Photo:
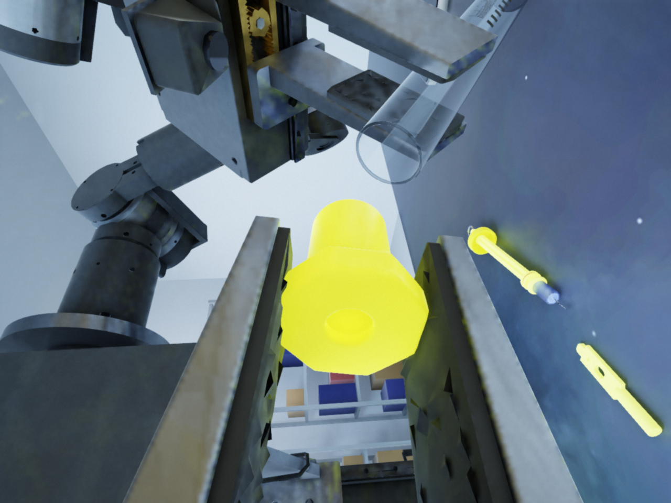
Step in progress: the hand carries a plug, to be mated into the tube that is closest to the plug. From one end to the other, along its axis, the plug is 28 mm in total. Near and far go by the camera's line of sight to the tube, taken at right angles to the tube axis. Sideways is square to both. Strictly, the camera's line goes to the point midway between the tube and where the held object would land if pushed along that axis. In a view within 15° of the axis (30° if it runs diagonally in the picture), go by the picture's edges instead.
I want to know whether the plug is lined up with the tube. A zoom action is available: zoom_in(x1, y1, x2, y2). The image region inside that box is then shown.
zoom_in(220, 40, 500, 320)
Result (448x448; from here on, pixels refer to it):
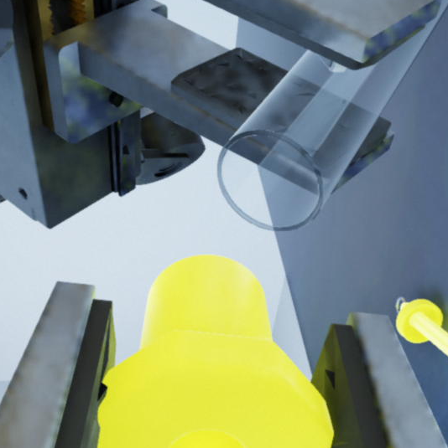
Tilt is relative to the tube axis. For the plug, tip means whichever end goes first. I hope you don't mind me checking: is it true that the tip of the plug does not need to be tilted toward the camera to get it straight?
No
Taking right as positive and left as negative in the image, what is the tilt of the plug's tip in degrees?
-17.3°
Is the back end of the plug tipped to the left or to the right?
right
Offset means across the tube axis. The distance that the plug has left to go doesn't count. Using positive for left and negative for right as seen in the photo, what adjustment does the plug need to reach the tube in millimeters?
+3.2 mm
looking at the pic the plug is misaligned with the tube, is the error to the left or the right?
to the right
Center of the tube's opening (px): x=267, y=184
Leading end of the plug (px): x=206, y=305
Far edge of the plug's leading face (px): x=183, y=349
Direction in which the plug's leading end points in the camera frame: [0.03, -0.57, 0.82]
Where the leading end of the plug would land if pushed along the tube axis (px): x=286, y=191
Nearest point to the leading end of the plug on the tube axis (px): x=184, y=296
